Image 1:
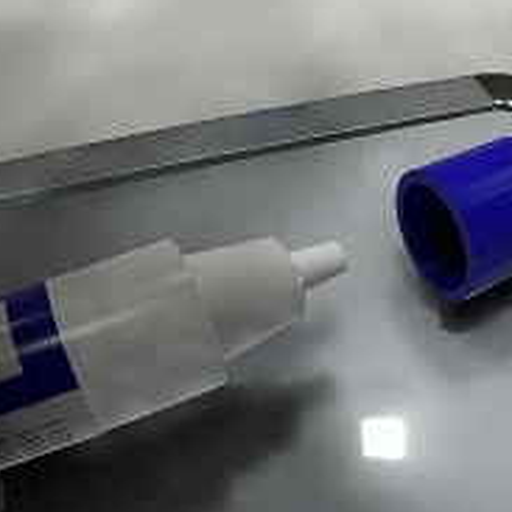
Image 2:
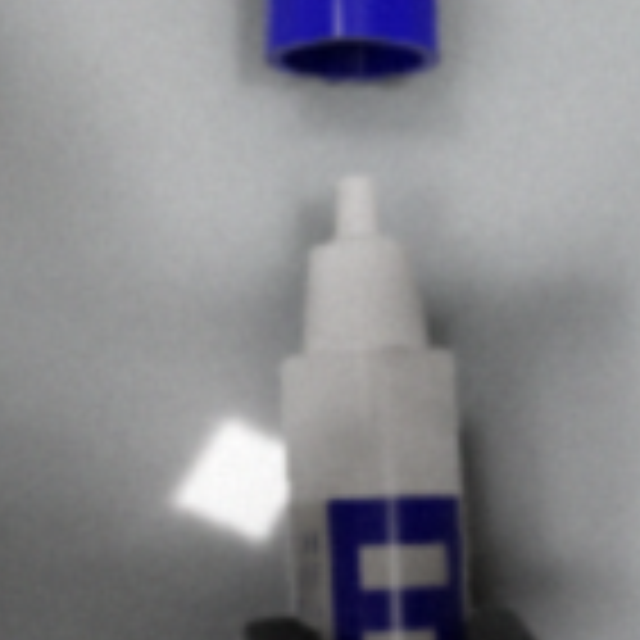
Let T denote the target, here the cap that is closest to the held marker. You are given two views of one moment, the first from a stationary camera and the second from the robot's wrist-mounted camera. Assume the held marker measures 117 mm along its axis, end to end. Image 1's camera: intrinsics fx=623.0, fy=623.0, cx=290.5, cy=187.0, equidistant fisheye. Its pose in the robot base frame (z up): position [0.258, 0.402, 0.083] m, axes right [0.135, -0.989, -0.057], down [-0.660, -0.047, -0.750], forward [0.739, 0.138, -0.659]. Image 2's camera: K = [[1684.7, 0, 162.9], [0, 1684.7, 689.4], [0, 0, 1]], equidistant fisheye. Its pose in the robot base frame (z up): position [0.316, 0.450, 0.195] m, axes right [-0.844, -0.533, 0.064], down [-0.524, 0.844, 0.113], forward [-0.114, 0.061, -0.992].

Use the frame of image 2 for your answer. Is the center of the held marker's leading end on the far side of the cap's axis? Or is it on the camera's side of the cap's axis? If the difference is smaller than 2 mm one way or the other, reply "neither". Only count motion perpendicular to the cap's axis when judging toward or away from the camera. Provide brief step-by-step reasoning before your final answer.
Image 2: leading end at (354, 180), cap at (352, 59)
Image 1: leading end at (338, 256), cap at (432, 237)
Let g be the gap along the axis, d the offset away from image 2's camera, and s the offset to the right in image 2
s ≈ 0.1 mm
In image 2 it looks 12.5 mm out along the axis: 0.97 g + 0.26 d = 12.5
In image 1 it looks -2.2 mm across the axis (down is positive): 0.73 d + 0.68 s = -2.2
Solving: g = 13.7 mm, d = -3.1 mm
=> Camera's side

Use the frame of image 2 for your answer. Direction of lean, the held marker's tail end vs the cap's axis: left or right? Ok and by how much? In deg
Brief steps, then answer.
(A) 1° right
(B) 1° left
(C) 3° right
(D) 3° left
Leading end at (354, 180)
30 mm back along its center line: (372, 473)
If it were straight, that would be at (355, 473)
The difference has a component of 16.8 px right
At about 9.94 px/mm, that's 16.8 / 9.94 = 1.7 mm
Its tail end leans asin(1.7 / 30) = 3° that way, so its leading end points left
=> C

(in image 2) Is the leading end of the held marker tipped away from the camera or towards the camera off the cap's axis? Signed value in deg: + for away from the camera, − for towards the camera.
2
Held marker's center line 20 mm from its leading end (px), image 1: (181, 316)
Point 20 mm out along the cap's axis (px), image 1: (293, 293)
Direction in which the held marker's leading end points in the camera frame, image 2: [-0.05, -1.00, -0.07]
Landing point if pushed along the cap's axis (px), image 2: (353, 51)
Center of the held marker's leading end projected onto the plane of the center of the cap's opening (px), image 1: (432, 218)

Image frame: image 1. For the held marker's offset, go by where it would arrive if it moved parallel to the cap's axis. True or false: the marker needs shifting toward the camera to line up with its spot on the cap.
False

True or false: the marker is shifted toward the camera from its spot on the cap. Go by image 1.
True
